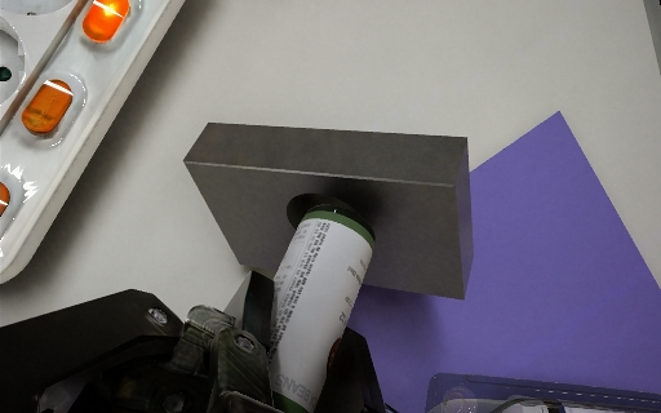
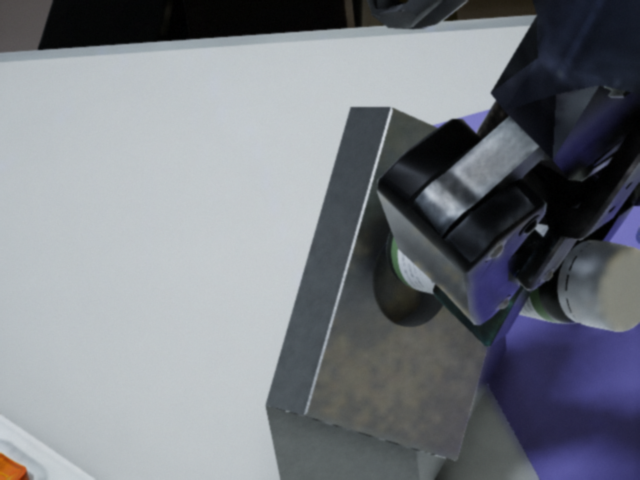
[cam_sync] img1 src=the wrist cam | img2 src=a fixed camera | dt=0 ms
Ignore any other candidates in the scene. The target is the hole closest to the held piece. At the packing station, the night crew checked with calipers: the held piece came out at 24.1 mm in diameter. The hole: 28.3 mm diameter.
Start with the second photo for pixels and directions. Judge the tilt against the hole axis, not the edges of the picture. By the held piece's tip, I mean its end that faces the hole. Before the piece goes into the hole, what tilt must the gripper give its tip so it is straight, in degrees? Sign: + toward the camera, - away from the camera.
-4°
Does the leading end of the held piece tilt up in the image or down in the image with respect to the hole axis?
Up
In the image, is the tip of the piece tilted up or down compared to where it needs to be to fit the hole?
up
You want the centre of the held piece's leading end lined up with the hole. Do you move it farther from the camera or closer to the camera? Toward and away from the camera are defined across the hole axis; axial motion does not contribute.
Farther
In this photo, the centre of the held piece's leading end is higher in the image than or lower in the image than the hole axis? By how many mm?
9.0 mm higher
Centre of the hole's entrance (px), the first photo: (326, 222)
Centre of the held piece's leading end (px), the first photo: (342, 224)
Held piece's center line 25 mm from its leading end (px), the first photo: (312, 293)
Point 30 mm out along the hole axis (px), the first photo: (294, 299)
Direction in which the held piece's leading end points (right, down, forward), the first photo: [0.35, -0.79, 0.51]
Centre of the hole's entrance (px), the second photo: (412, 277)
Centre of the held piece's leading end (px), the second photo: (414, 245)
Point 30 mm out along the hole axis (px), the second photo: (481, 286)
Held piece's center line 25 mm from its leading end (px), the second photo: (475, 258)
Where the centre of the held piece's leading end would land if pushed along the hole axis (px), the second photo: (404, 244)
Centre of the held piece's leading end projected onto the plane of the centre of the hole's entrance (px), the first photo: (346, 213)
